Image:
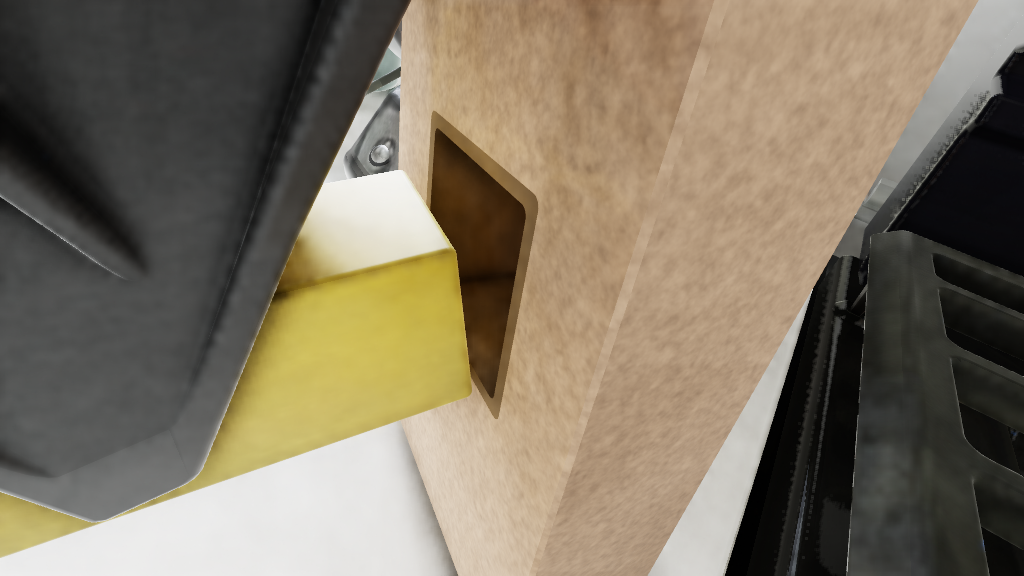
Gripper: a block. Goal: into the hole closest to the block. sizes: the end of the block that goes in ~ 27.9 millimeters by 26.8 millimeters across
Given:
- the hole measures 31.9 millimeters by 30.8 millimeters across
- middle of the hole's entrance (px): (462, 257)
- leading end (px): (438, 278)
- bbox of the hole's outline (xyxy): [425, 125, 527, 402]
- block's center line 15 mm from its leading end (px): (341, 304)
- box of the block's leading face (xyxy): [404, 166, 474, 398]
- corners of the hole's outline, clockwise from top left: (435, 125), (527, 209), (492, 402), (425, 286)
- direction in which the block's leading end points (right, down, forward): [0.92, -0.26, 0.30]
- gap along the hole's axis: 3.0 mm
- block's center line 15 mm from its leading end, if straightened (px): (339, 291)
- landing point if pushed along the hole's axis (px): (456, 276)
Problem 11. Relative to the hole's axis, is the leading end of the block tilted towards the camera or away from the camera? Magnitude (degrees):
9° towards
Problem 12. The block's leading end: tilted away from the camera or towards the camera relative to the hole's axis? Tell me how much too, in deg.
9° towards
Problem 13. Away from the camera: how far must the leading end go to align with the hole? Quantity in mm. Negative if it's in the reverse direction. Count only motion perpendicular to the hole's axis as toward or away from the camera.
-3.6
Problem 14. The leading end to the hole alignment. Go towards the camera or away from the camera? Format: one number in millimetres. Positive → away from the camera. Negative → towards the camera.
-3.6
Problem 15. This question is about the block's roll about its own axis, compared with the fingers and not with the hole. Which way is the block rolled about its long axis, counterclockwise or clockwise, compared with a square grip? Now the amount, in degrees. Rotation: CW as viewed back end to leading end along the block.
0°
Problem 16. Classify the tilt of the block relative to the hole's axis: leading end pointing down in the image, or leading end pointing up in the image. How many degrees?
8° up
